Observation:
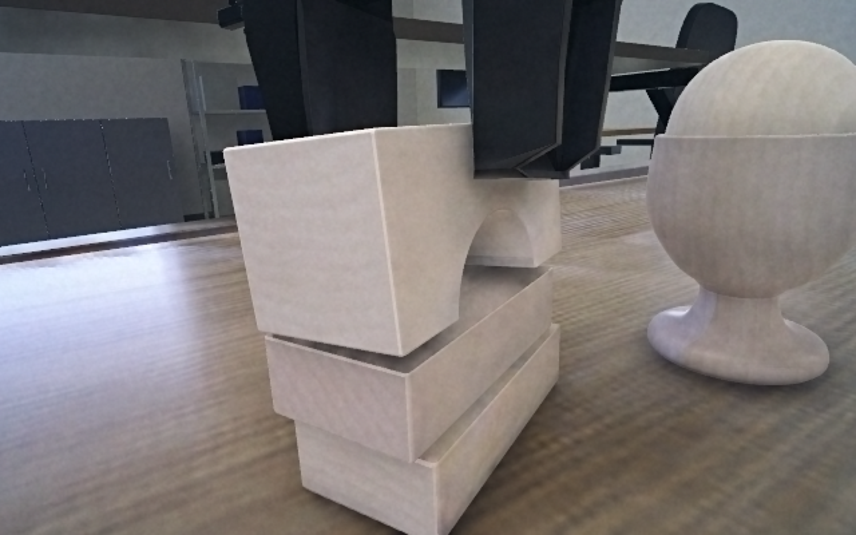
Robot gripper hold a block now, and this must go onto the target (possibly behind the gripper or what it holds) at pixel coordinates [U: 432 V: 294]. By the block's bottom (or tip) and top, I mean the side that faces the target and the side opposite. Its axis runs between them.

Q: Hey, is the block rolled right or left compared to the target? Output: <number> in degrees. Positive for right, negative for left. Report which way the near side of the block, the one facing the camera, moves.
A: -1
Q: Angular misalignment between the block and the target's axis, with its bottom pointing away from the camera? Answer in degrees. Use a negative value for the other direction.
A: -2
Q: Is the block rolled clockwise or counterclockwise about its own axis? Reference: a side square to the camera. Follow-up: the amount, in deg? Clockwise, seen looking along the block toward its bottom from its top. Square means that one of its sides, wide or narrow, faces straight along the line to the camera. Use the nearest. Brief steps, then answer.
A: Across its bottom, its midline runs from [376, 280] to [504, 290]
Square to the camera, that would run from [360, 292] to [510, 277]
So it's rolled about 34° clockwise
Final answer: Clockwise, 34 degrees
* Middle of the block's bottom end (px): [435, 285]
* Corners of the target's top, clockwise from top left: [259, 334], [445, 253], [556, 266], [407, 375]
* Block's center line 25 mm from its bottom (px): [421, 153]
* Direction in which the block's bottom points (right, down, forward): [0.10, 0.97, 0.24]
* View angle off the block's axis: 74 degrees
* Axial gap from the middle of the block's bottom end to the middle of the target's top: 2.5 mm
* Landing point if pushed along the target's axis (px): [435, 297]
